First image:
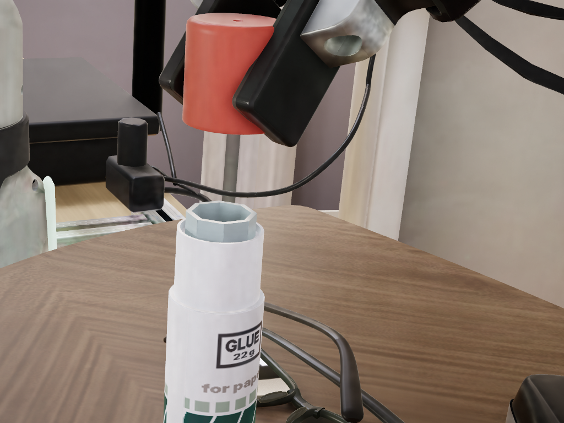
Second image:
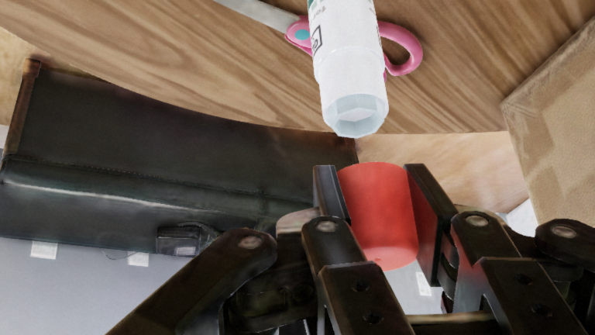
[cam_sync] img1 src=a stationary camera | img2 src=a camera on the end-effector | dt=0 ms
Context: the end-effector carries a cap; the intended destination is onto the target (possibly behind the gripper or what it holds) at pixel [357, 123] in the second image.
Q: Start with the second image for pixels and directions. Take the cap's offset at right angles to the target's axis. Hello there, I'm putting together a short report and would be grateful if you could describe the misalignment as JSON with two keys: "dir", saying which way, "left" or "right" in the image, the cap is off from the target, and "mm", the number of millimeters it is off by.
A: {"dir": "right", "mm": 0.7}
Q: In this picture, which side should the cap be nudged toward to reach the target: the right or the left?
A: It should be nudged toward the left.
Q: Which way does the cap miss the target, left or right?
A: right
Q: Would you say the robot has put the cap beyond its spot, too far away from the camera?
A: No
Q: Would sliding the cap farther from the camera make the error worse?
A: No
